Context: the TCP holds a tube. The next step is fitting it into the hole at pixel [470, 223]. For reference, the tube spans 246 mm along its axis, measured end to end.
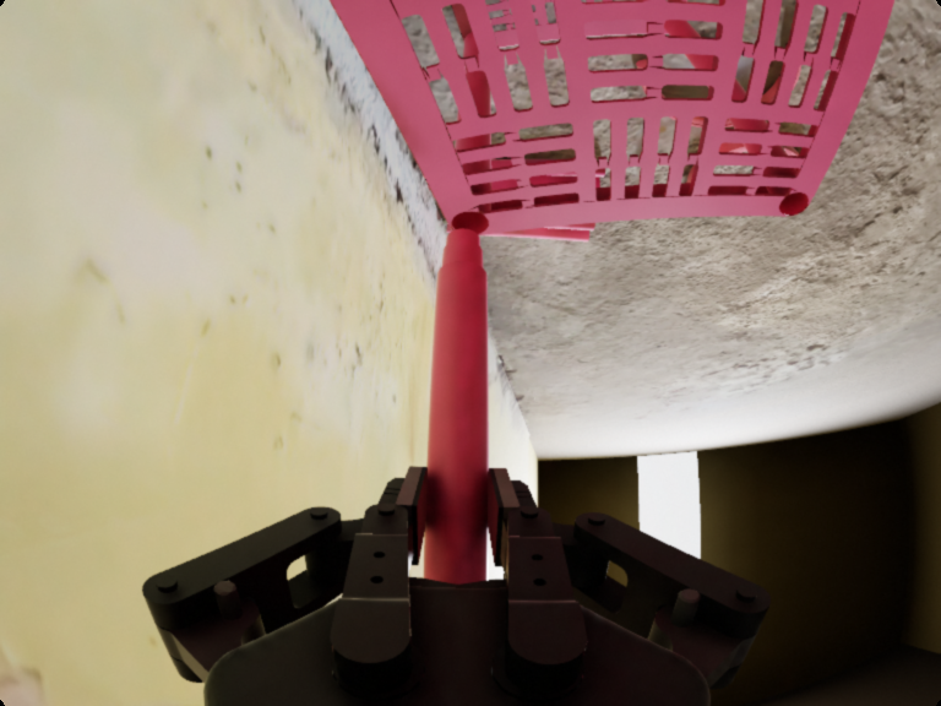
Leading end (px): (463, 240)
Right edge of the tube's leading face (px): (480, 240)
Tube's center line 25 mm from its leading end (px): (462, 277)
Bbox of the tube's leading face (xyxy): [446, 228, 480, 251]
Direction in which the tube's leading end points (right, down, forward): [0.01, -0.90, 0.44]
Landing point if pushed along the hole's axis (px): (464, 212)
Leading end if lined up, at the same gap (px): (469, 250)
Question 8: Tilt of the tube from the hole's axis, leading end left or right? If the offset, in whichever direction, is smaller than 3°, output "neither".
neither
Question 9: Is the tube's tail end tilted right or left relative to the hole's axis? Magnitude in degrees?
1° right
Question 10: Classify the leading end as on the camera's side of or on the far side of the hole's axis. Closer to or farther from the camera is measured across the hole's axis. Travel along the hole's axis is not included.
Camera's side
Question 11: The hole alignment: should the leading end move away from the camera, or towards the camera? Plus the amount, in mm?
9 mm away
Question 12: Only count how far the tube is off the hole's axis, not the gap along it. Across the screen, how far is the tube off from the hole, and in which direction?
4 mm to the left
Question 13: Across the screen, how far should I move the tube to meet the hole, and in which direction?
4 mm to the right
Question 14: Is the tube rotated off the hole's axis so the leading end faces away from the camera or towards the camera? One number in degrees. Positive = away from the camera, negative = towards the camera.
5
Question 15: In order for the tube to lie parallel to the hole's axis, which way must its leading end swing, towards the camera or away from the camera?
Towards
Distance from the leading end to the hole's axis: 10 mm
